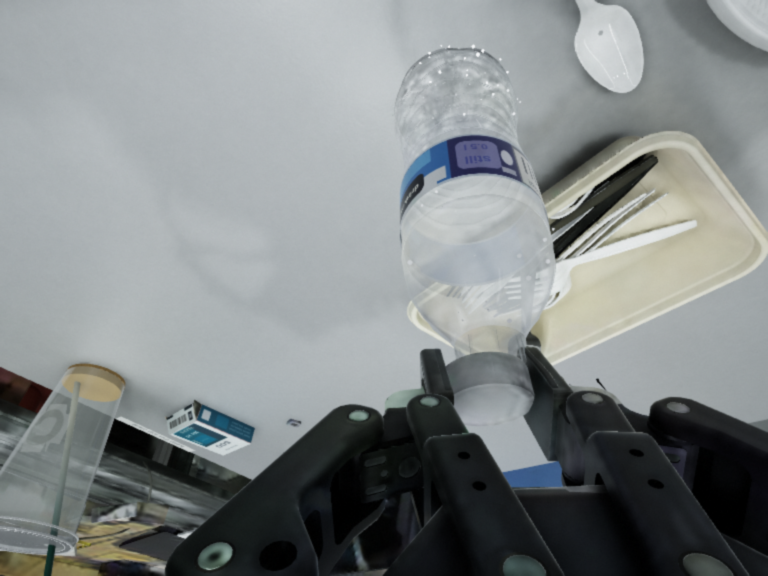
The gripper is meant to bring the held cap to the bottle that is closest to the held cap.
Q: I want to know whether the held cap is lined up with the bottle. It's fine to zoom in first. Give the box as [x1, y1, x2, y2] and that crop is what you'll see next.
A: [390, 270, 570, 450]
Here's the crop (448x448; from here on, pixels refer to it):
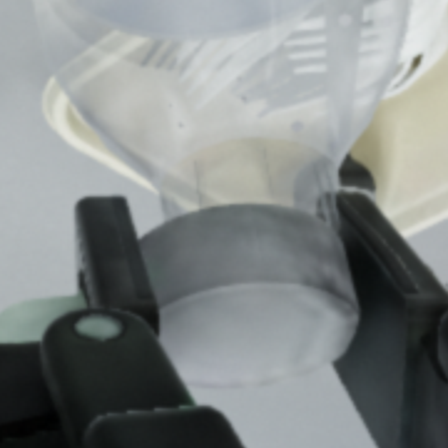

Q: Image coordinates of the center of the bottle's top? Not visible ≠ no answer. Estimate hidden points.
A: [256, 245]

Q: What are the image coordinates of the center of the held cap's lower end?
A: [230, 260]

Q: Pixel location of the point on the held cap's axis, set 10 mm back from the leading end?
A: [242, 328]

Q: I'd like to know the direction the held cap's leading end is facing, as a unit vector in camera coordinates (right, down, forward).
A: [-0.02, -0.75, 0.66]

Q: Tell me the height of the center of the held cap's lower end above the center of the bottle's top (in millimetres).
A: 2 mm

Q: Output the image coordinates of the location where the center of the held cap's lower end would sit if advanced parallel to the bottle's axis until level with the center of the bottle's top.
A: [229, 249]

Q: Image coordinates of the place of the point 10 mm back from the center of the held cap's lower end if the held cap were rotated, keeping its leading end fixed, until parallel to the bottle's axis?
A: [239, 327]

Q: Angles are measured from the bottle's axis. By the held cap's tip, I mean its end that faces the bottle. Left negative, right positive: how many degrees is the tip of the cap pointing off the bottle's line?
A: -2°

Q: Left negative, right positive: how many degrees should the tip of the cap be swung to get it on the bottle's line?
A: 2°

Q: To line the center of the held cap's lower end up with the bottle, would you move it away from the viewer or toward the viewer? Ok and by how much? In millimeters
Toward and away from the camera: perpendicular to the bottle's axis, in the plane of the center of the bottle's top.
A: 0 mm

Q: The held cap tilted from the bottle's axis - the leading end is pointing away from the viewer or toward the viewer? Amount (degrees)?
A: toward, 1°

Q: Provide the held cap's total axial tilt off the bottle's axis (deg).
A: 2°
